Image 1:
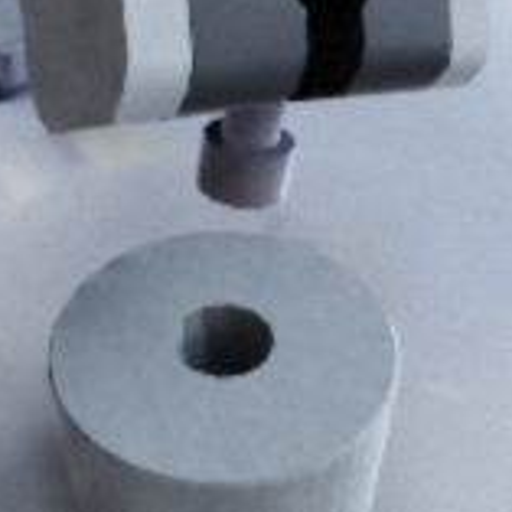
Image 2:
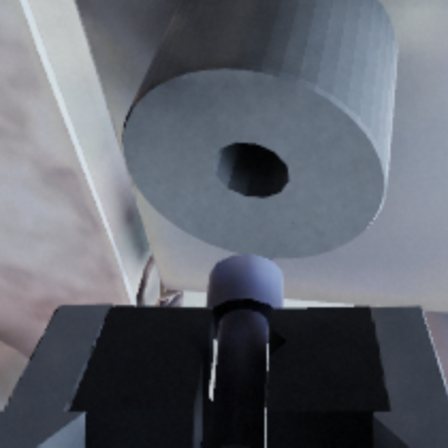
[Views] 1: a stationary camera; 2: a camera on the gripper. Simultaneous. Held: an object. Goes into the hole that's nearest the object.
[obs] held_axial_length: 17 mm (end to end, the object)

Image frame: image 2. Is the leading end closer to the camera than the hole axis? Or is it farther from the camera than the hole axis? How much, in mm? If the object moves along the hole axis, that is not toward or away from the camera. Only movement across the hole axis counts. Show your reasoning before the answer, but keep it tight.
Image 2: leading end at (246, 279), hole at (250, 170)
Image 1: leading end at (240, 186), hole at (223, 339)
Let g be the gap along the axis, d the offset away from image 2's camera, and s the offset to the right in image 2
s ≈ 2.6 mm
In image 2 it looks 10.3 mm out along the axis: 0.78 g + 0.62 d - 0.01 s = 10.3
In image 1 it looks 13.3 mm out along the axis: 0.7 g - 0.66 d + 0.27 s = 13.3
Solving: g = 15.4 mm, d = -2.7 mm
So: closer, 2.7 mm
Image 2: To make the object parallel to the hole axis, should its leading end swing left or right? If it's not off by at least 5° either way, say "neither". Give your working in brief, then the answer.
Leading end at (246, 279)
10 mm back along its center line: (240, 378)
If it were straight, that would be at (223, 378)
The difference has a component of 16.8 px right
At about 10.55 px/mm, that's 16.8 / 10.55 = 1.6 mm
Its tail end leans asin(1.6 / 10) = 9° that way, so its leading end points left
So: right
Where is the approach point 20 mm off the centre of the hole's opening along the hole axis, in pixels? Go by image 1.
(226, 163)
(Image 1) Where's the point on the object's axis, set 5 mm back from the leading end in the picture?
(249, 134)
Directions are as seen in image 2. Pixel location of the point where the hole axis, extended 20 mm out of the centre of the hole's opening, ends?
(208, 330)
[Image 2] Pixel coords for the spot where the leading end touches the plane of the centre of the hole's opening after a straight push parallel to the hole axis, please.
(274, 161)
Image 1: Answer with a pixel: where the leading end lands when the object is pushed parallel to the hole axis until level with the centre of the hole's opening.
(236, 314)
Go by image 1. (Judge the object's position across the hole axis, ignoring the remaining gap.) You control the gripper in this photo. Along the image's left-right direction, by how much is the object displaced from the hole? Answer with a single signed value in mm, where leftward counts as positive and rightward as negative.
-1.3 mm
